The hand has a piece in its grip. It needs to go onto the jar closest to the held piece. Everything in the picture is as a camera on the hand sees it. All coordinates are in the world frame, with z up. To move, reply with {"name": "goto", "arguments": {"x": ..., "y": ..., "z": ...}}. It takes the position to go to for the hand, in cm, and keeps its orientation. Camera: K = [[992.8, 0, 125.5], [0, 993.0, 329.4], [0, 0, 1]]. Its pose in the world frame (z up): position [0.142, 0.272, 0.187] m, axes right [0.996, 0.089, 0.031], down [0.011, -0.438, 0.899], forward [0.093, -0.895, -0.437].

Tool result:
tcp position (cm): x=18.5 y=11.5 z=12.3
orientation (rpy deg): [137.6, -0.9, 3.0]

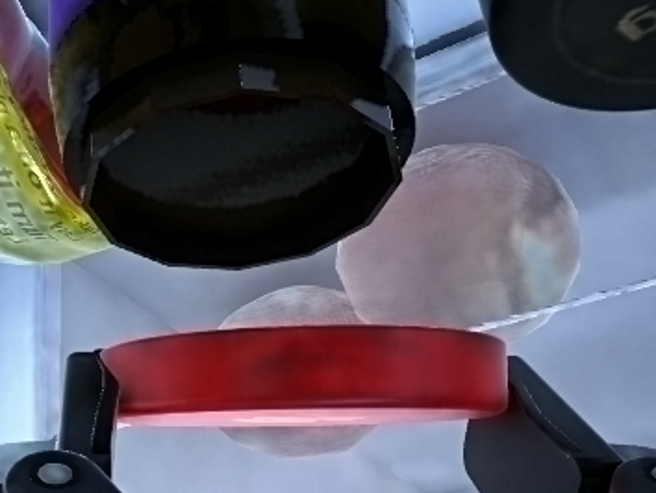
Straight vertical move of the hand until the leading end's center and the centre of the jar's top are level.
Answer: {"name": "goto", "arguments": {"x": 18.5, "y": 11.5, "z": 9.0}}
